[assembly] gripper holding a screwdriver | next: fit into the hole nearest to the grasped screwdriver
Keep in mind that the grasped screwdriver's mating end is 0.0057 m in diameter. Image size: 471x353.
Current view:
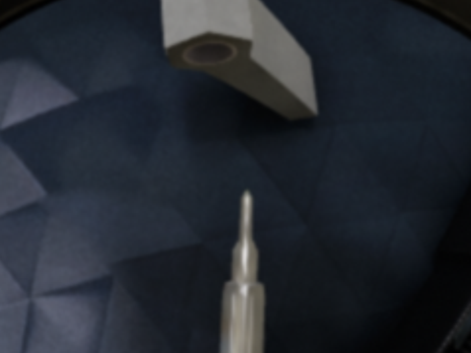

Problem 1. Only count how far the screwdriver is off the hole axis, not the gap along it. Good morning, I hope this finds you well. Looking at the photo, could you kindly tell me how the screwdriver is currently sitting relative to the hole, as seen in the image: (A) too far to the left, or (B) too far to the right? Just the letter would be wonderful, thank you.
B
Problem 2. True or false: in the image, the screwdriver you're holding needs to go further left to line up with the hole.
True
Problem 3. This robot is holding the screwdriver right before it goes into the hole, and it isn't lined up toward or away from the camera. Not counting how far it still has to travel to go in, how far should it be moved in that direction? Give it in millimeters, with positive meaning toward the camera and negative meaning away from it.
-1.9 mm
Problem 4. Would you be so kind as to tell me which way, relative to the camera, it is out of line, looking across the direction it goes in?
Toward the camera
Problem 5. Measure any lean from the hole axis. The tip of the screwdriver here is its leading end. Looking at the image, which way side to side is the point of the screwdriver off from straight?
Right
